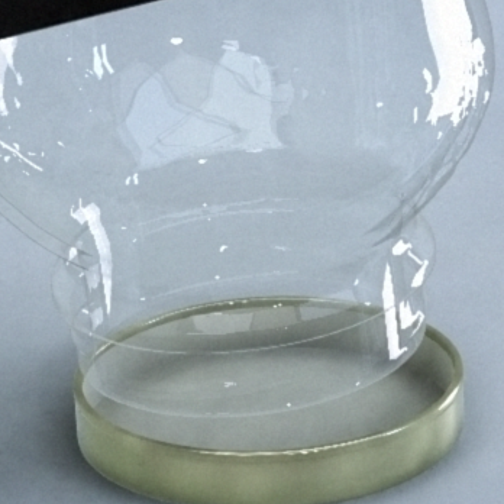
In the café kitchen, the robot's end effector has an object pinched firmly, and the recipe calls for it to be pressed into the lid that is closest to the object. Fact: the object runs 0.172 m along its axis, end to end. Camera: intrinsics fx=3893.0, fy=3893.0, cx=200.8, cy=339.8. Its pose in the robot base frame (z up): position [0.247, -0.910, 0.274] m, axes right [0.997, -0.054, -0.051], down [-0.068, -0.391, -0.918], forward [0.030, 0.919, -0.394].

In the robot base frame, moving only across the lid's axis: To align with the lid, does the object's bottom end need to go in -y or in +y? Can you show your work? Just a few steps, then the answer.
Move right ≈ 2.4 mm, along [1.00, -0.05, 0.00]
Move away from the camera ≈ 2.0 mm, along [0.05, 1.00, 0.00]
y: 2.4 × -0.05 + 2.0 × 1.0 = 1.9 mm
Final answer: +y
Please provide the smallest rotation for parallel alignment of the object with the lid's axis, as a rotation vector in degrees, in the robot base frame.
[0, 4, 0]
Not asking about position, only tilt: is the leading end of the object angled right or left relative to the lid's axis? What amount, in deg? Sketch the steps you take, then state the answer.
Leading end at [252, 344]
50 mm back along its center line: [218, 65]
If it were straight, that would be at [238, 62]
The difference has a component of 20.1 px left
At about 6.16 px/mm, that's 20.1 / 6.16 = 3.3 mm
Its upper end leans asin(3.3 / 50) = 4° that way, so its leading end points right
Final answer: Right, 4°
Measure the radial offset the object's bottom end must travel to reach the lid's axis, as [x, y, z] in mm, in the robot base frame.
[2.5, 1.9, 0.0]
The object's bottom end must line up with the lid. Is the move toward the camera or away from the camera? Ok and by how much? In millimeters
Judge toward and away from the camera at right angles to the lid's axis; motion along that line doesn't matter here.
Away, 2.0 mm
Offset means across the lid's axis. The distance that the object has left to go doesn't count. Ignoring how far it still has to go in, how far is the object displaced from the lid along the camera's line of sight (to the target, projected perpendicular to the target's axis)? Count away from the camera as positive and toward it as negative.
-2.0 mm
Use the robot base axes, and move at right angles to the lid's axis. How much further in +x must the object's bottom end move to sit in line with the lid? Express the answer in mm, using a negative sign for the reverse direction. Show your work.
Move right ≈ 2.4 mm, along [1.00, -0.05, 0.00]
Move away from the camera ≈ 2.0 mm, along [0.05, 1.00, 0.00]
x: 2.4 × 1.0 + 2.0 × 0.05 = 2.5 mm
Final answer: 2.5
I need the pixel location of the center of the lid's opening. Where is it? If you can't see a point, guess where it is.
[267, 371]
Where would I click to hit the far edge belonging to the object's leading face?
[249, 277]
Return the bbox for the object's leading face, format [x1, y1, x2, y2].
[79, 274, 425, 420]
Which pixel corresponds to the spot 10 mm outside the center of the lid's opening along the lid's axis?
[265, 316]
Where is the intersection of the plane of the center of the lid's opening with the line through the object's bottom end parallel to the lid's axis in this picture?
[254, 377]
